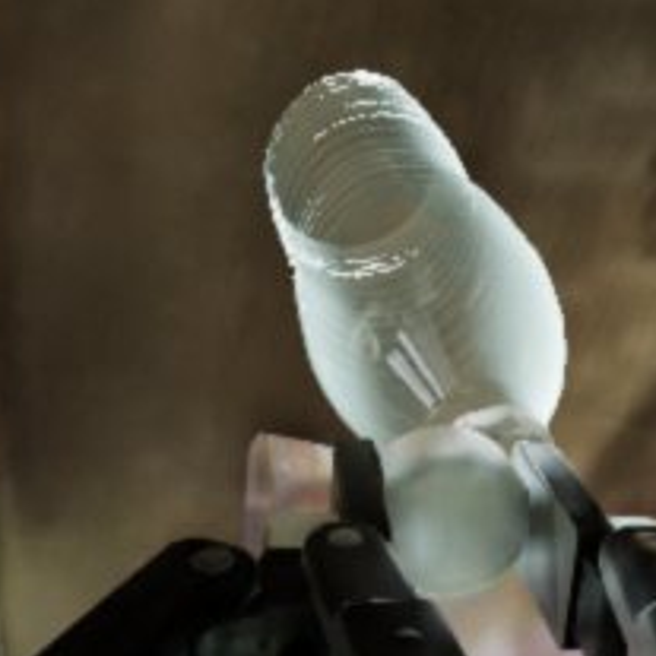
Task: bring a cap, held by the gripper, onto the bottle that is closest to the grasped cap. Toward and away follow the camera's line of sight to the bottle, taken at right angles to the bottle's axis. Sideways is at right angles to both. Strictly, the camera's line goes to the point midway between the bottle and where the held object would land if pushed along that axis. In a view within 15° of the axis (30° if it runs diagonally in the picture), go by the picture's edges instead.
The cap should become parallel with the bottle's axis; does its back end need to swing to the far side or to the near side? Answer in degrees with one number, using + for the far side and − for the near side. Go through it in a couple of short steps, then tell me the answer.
Leading end at (439, 497)
10 mm back along its center line: (448, 522)
If it were straight, that would be at (452, 533)
The difference has a component of 10.3 px to the near side
At about 4.06 px/mm, that's 10.3 / 4.06 = 2.5 mm
Its back end leans asin(2.5 / 10) = 14° that way, so its leading end points to the far side
Final answer: 14
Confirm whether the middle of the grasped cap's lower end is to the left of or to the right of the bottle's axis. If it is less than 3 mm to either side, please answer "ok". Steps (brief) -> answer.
Leading end at (439, 497), bottle at (501, 478)
Gap along the axis ≈ 8.8 mm
Pushed straight on, it lands at (428, 468)
Its miss has a component of 63.7 px left
Scale that way ≈ 5.15 px/mm
Offset = 63.7 / 5.15 = 12.4 mm
Final answer: Left
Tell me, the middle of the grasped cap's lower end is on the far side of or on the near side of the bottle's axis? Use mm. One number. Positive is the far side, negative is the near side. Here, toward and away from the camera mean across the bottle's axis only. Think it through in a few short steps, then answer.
Leading end at (439, 497), bottle at (501, 478)
Gap along the axis ≈ 8.8 mm
Pushed straight on, it lands at (428, 468)
Its miss has a component of 35.5 px to the near side
Scale that way ≈ 3.8 px/mm
Offset = 35.5 / 3.8 = 9.3 mm
Final answer: -9.3
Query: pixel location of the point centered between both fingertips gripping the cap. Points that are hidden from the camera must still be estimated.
(437, 487)
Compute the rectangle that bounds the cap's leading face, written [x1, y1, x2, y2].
[360, 424, 517, 566]
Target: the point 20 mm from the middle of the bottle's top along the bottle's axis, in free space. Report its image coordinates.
(533, 547)
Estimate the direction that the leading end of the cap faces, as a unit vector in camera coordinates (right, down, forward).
[0.00, -0.38, 0.93]
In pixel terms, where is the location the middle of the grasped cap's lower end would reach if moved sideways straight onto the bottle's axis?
(514, 507)
